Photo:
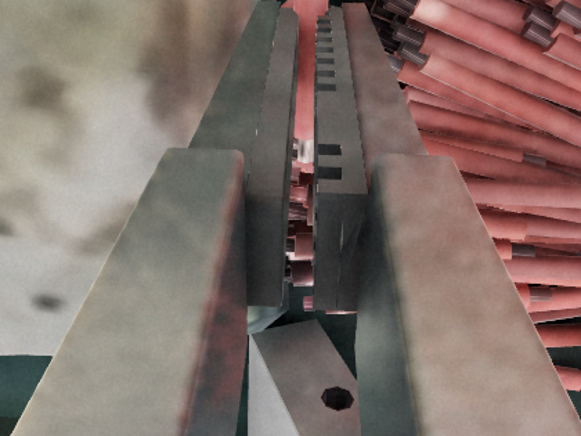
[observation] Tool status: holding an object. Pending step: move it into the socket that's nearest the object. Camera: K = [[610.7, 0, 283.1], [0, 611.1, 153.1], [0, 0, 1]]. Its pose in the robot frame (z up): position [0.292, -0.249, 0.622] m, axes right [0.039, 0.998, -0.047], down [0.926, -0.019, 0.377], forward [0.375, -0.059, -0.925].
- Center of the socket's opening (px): [337, 398]
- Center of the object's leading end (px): [305, 160]
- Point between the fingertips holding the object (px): [309, 42]
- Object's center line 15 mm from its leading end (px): [308, 78]
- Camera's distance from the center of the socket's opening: 13.6 cm
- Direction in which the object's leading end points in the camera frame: [-0.01, 0.87, 0.49]
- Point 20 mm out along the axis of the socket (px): [344, 318]
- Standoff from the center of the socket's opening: 0.0535 m
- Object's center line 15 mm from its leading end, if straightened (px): [309, 75]
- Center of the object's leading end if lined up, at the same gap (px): [358, 159]
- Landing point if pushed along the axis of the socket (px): [293, 402]
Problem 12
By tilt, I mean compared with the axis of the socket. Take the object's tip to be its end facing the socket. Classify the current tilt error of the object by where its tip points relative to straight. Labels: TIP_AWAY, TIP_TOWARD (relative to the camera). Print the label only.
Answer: TIP_AWAY
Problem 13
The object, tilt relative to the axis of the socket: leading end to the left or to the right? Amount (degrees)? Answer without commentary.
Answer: 0 degrees
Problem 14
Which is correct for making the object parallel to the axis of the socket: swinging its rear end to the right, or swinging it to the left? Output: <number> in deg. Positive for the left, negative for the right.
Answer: 0
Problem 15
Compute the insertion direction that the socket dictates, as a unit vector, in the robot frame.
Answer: [1.00, -0.07, 0.00]
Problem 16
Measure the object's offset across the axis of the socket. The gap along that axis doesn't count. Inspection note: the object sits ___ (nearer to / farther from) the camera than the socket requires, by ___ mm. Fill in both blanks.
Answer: Nearer to, 2.2 mm
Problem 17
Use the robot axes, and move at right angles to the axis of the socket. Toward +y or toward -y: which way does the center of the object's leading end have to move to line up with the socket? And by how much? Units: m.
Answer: 0.0090 m +y
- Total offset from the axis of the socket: 0.0092 m
